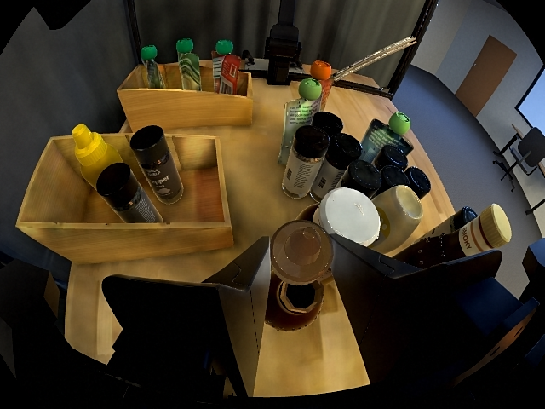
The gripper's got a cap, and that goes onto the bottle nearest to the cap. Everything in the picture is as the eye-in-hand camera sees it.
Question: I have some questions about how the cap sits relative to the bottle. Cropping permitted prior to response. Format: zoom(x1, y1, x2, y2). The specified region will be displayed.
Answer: zoom(220, 210, 360, 350)
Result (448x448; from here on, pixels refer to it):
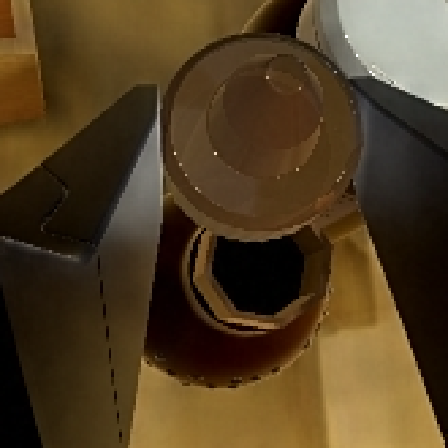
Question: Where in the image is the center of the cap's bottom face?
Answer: (252, 151)
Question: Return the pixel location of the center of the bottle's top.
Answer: (270, 260)
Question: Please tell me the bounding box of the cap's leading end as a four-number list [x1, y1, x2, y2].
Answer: [159, 64, 341, 242]
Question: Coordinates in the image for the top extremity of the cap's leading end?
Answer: (248, 64)
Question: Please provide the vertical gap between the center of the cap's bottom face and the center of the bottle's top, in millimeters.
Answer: 16.7 mm
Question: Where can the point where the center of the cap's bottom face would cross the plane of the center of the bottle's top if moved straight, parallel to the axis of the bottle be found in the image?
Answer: (231, 176)
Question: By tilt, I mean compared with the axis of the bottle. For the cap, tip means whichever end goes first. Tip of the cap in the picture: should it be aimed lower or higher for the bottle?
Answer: lower
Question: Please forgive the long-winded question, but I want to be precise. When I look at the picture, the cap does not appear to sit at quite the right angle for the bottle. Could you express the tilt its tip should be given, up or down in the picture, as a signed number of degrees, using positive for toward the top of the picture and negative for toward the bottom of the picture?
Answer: -4°
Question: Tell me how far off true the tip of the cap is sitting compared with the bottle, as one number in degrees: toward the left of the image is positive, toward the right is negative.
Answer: -8°
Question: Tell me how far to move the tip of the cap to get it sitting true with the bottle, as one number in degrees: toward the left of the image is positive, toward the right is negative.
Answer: 8°
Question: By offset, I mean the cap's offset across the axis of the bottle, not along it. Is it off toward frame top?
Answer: Yes
